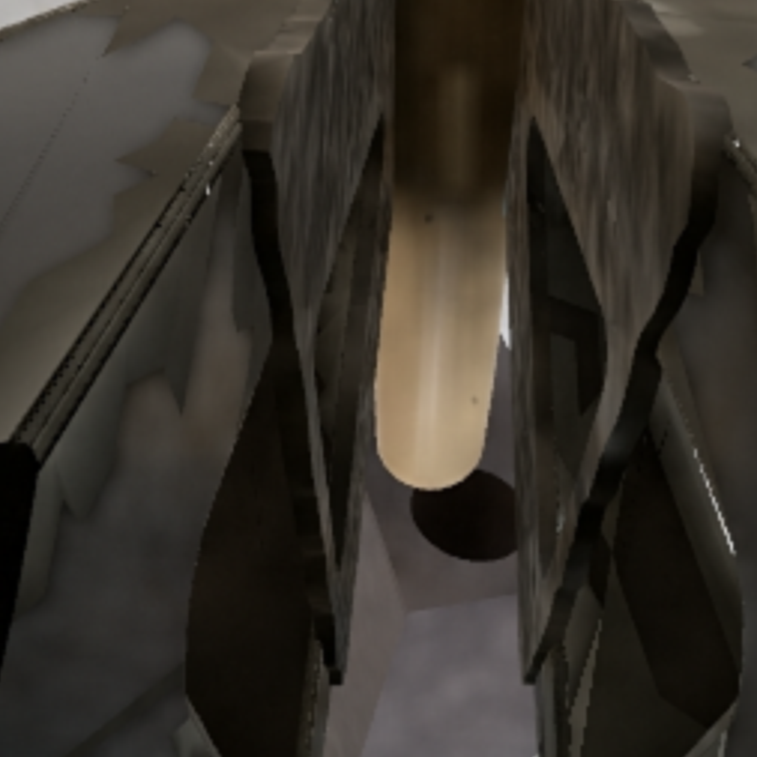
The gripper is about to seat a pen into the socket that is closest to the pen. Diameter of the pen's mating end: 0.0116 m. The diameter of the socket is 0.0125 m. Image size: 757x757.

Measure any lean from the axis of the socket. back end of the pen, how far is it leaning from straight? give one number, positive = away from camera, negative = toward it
+3°
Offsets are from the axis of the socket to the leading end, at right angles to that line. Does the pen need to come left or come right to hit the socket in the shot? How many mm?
Right, 5.3 mm
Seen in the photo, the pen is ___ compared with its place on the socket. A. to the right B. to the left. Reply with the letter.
B
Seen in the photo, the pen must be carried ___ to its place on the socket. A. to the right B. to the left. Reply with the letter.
A
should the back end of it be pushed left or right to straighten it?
right
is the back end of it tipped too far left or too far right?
left
